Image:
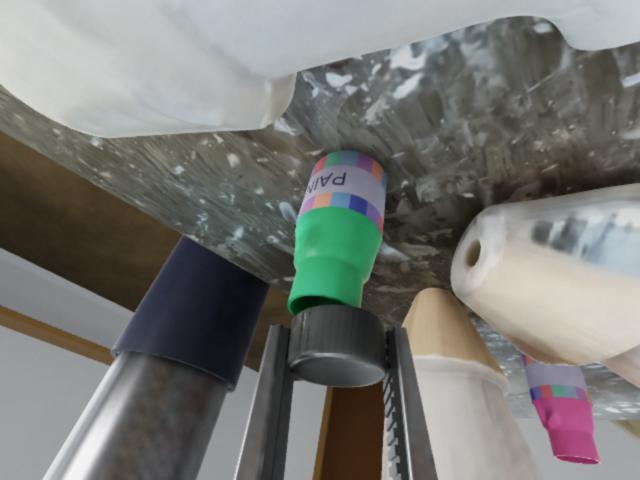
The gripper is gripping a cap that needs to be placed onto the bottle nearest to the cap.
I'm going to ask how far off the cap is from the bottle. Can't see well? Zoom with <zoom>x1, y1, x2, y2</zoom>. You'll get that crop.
<zoom>250, 250, 420, 420</zoom>
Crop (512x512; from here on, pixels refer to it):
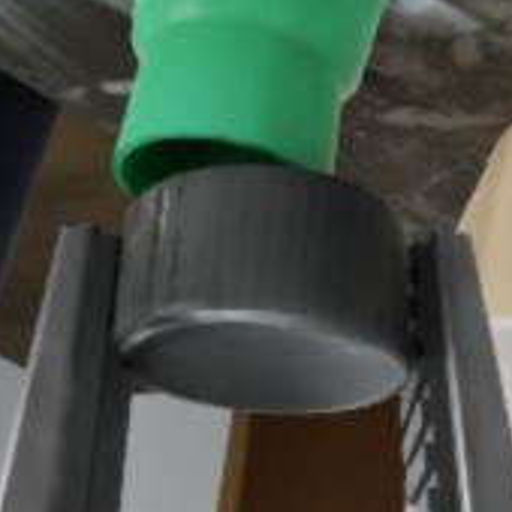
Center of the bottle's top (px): (219, 189)
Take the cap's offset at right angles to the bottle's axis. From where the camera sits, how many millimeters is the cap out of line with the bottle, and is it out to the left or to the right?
7 mm, to the right
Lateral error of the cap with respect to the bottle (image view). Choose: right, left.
Right
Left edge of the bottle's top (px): (110, 168)
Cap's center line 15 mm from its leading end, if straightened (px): (246, 350)
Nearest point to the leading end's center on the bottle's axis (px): (215, 209)
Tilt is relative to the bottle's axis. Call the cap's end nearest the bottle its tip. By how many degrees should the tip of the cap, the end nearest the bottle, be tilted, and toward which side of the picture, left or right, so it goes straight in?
6° to the right
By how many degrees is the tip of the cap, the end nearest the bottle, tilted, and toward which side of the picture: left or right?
6° to the left
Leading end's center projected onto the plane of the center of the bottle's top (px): (268, 210)
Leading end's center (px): (265, 230)
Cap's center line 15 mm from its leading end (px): (260, 351)
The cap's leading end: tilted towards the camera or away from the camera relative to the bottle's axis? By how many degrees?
Away, 1°
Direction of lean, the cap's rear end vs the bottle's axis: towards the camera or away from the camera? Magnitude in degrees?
Towards, 1°
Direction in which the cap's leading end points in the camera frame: [0.07, -0.76, 0.64]
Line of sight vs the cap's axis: 66°
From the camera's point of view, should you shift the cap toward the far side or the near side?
The near side
